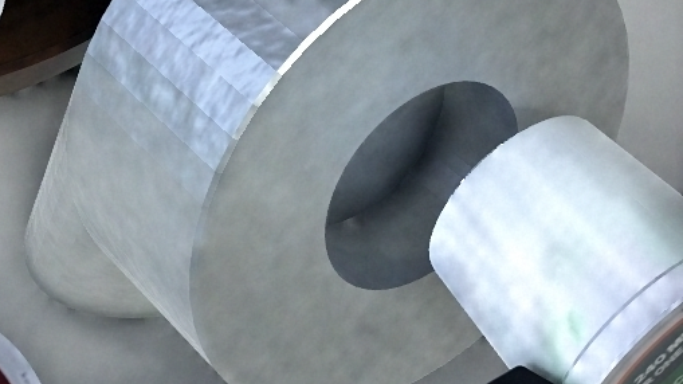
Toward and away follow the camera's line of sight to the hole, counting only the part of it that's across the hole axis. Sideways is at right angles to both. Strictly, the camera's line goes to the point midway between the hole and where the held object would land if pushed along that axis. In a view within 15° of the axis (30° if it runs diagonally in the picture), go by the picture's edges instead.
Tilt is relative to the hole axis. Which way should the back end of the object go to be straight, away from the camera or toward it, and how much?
Toward the camera, 9.5 degrees.

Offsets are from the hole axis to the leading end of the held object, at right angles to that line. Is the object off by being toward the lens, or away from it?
Away from the lens, 7 mm.

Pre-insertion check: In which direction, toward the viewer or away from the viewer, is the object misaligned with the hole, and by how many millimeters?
Away from the viewer, 7 mm

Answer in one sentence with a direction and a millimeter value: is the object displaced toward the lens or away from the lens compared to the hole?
It is displaced 7 mm away from the lens.

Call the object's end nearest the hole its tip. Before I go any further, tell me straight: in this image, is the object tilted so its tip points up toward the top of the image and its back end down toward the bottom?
Yes

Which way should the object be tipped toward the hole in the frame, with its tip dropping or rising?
dropping

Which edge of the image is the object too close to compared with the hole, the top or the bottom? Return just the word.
top
